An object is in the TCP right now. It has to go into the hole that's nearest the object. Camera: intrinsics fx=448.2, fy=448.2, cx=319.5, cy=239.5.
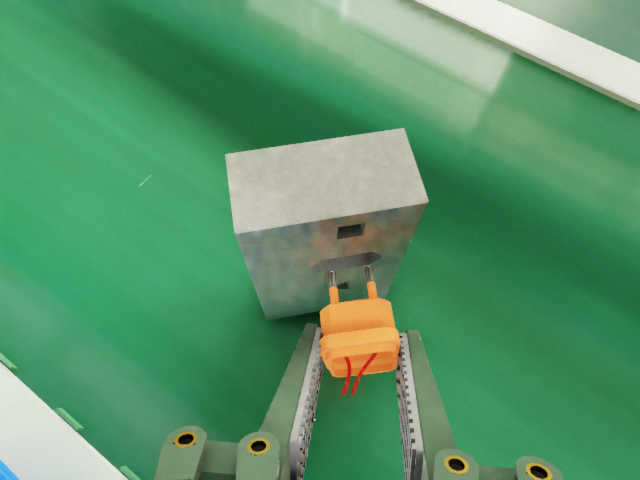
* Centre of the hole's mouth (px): (345, 262)
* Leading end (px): (349, 269)
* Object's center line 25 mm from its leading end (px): (356, 318)
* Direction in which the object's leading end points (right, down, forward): [-0.08, -0.83, 0.55]
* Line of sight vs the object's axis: 61 deg
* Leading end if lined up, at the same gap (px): (346, 267)
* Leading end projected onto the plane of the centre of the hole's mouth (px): (348, 264)
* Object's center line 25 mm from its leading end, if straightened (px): (361, 319)
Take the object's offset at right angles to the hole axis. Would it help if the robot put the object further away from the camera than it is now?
No
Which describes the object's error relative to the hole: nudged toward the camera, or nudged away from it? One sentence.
It's nudged away from the camera.
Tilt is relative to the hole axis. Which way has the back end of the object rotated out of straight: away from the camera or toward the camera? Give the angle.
Toward the camera, 9°
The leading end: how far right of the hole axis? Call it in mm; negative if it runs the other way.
1.1
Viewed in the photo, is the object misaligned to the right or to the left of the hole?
Right
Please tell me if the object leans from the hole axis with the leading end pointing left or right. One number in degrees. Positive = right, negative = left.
5
